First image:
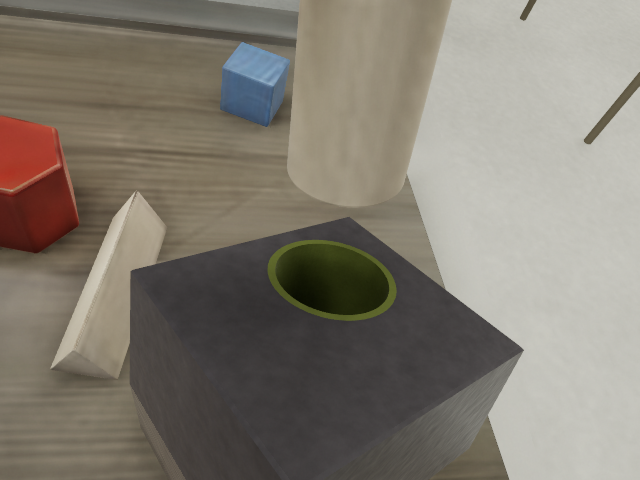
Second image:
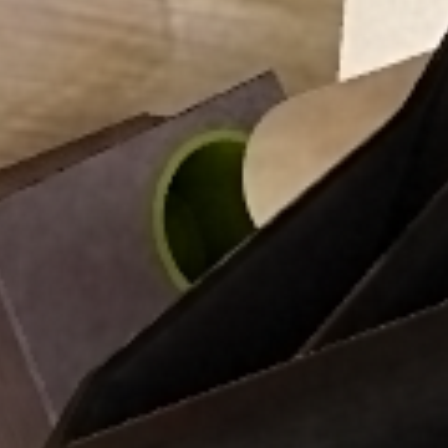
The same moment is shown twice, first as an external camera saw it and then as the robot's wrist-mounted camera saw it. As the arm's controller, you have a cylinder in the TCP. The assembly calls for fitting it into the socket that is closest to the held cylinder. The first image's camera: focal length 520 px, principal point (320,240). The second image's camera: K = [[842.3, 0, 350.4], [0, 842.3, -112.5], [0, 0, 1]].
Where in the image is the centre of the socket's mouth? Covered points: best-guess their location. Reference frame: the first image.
(332,276)
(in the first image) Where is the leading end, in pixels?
(345,172)
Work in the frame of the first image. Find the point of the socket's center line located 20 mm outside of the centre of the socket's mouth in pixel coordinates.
(348,216)
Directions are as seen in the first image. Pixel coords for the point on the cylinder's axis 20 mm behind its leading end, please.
(357,99)
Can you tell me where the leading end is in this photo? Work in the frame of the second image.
(312,175)
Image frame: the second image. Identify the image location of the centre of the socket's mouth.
(233,217)
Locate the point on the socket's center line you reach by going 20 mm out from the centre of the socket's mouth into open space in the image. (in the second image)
(289,194)
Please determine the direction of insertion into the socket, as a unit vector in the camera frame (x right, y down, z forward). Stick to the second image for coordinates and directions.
[-0.64, 0.46, 0.61]
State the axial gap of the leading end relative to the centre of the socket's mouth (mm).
32.4
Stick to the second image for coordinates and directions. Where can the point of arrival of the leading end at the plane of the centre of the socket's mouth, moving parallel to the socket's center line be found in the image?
(218,214)
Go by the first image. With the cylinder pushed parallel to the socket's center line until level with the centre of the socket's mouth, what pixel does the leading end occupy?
(320,274)
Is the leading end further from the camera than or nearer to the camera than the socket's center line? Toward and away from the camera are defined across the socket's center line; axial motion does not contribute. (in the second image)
Nearer
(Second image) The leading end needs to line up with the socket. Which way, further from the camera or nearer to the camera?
Further
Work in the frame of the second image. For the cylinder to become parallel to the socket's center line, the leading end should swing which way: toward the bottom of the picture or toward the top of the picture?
Down
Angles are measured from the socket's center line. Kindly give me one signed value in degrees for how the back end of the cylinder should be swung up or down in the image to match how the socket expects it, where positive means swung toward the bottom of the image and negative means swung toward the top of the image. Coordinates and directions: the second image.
-6°
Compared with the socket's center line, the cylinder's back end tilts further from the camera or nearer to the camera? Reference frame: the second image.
Nearer
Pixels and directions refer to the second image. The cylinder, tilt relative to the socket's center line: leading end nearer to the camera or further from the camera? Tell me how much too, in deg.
10° further
